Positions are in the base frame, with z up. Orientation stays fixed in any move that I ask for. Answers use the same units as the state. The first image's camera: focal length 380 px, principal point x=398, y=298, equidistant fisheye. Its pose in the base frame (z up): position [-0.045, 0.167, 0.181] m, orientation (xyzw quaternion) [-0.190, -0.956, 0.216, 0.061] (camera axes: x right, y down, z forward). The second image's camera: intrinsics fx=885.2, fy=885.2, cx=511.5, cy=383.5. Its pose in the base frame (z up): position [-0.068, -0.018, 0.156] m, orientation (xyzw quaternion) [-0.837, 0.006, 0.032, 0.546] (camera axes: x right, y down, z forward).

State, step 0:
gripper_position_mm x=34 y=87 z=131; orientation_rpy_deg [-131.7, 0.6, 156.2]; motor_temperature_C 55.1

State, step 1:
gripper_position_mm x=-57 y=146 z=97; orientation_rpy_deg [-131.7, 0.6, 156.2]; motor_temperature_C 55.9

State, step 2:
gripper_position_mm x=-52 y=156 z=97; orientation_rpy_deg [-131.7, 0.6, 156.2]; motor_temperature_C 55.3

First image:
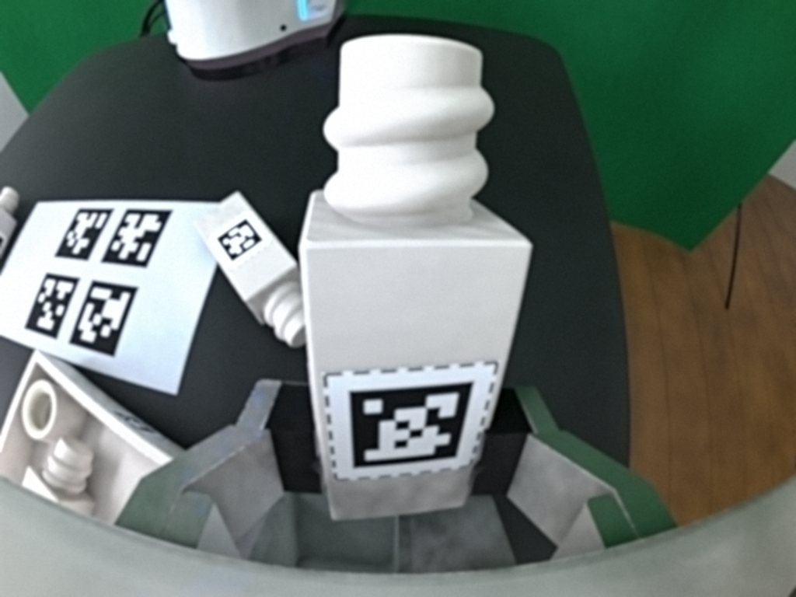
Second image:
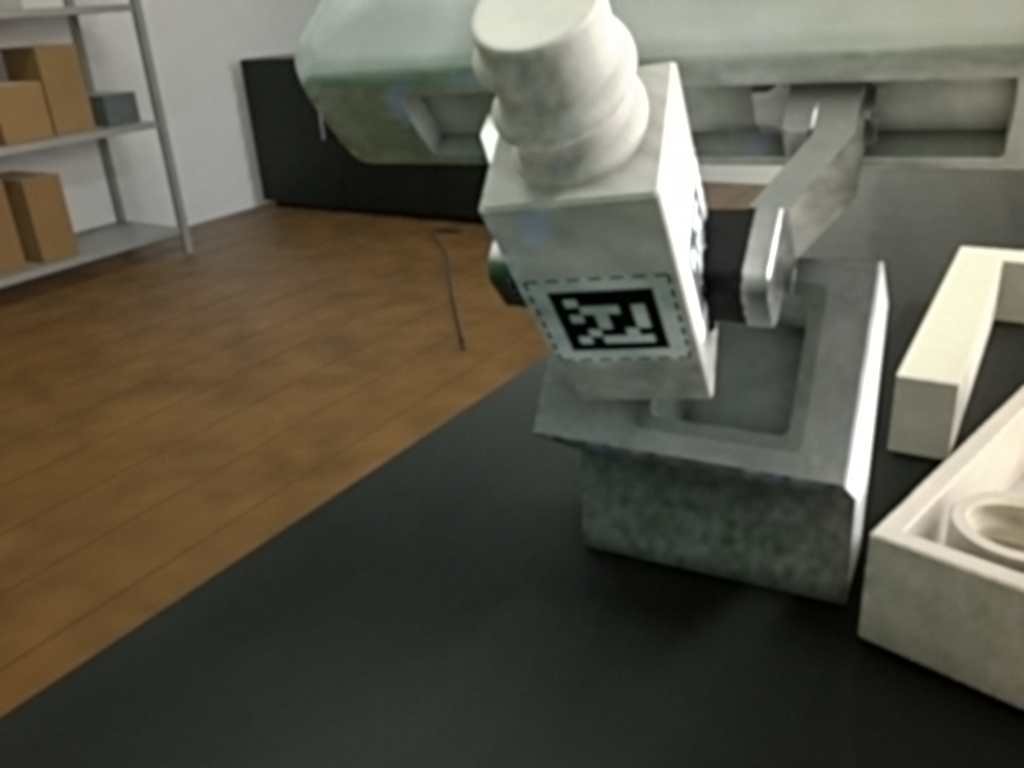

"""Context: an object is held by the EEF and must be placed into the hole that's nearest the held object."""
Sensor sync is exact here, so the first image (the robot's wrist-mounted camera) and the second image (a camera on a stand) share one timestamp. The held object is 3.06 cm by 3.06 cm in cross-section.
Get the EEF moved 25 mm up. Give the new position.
x=-52 y=156 z=122
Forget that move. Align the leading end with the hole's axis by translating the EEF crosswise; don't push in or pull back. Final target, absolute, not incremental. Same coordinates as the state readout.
x=-39 y=152 z=99
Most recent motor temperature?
55.3 C
